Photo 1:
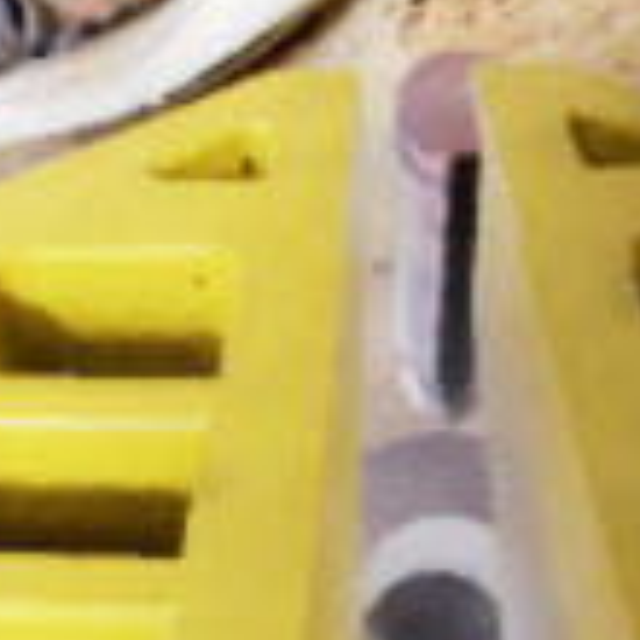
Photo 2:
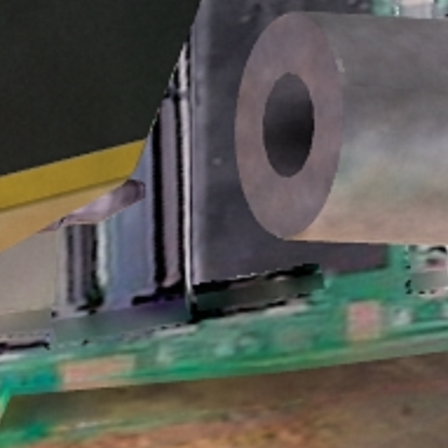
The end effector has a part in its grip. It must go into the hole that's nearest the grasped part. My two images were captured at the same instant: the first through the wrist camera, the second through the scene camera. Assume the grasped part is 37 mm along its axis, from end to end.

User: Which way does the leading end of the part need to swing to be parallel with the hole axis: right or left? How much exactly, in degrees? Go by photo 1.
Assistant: Left, 1°
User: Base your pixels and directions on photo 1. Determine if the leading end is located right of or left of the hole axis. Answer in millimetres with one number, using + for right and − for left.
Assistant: 0
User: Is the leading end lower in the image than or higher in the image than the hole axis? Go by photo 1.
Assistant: Higher
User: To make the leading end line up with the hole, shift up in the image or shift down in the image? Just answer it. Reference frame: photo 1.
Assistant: Down
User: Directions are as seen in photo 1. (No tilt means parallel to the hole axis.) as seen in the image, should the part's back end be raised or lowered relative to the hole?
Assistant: it should be lowered.
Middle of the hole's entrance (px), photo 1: (443, 591)
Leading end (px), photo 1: (448, 417)
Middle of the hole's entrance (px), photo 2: (288, 125)
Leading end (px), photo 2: (142, 189)
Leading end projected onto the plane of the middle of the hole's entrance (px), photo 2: (264, 194)
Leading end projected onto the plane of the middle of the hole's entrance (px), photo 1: (441, 472)
